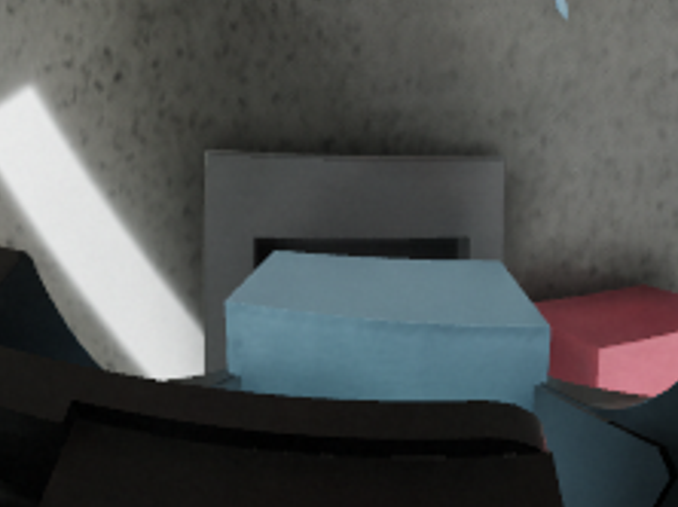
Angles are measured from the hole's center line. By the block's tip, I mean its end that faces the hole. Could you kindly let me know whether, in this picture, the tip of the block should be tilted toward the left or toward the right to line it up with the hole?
The tip should be tilted toward the left.
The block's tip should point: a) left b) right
a
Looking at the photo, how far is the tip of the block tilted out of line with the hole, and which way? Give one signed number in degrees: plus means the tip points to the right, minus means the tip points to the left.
16°
